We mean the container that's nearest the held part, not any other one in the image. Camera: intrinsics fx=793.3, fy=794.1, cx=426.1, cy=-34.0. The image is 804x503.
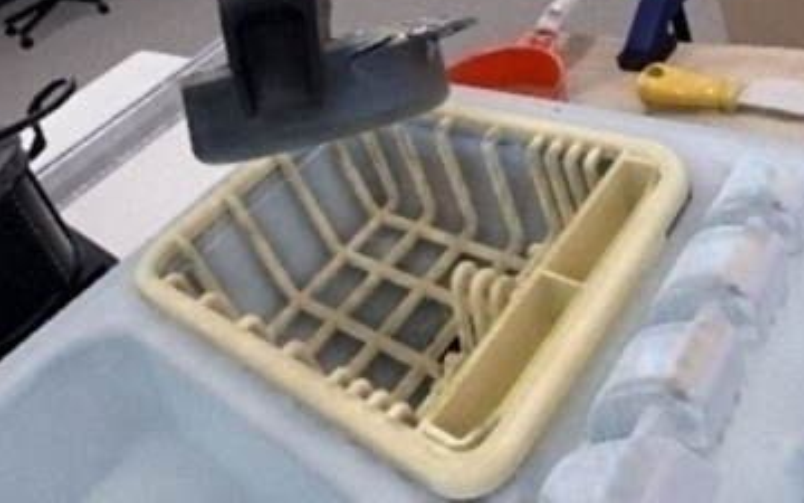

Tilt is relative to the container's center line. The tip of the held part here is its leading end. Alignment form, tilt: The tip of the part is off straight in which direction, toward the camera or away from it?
The tip is off straight by 24° toward the camera.
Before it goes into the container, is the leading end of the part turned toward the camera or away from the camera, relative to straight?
toward
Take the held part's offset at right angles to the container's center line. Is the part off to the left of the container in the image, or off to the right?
It's off to the left.
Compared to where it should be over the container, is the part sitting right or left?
left
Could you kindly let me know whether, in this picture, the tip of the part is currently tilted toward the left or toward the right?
The tip is tilted toward the left.
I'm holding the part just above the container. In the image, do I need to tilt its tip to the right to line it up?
Yes
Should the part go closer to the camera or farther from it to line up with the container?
Closer
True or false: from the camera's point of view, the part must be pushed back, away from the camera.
False
